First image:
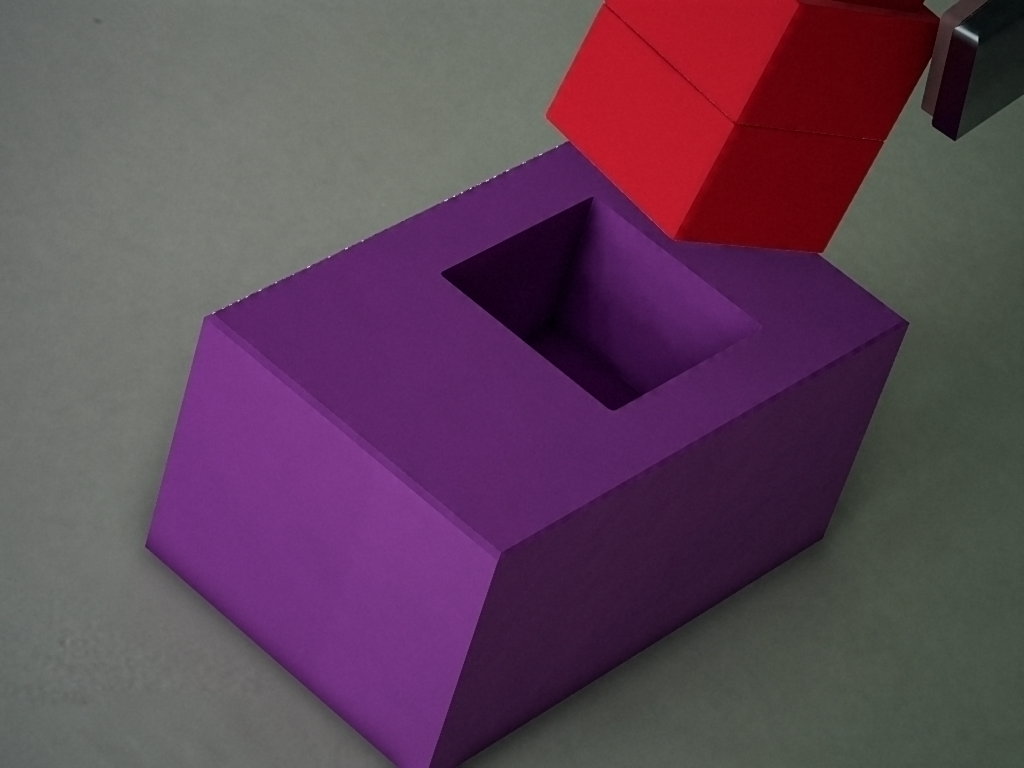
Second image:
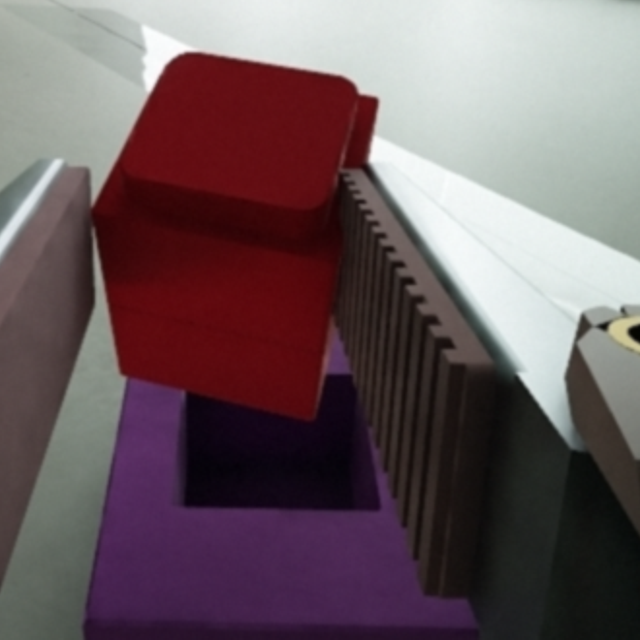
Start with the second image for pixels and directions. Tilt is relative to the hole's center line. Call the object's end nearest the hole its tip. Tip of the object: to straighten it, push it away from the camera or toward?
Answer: Toward
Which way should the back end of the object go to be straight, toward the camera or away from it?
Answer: Away from the camera, by 18°.
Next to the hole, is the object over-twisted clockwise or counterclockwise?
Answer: clockwise
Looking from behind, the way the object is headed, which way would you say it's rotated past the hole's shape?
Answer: Clockwise.
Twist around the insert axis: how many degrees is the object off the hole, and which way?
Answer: 14°, clockwise
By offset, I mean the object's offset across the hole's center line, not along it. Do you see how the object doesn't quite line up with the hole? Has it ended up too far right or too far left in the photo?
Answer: It's ended up too far left.
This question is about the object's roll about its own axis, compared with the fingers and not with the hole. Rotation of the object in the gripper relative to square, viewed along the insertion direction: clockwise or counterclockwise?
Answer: Clockwise
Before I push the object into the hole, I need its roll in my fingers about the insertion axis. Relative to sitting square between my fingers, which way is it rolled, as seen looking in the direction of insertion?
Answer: Clockwise
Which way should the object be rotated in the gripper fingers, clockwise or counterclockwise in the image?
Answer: Counterclockwise
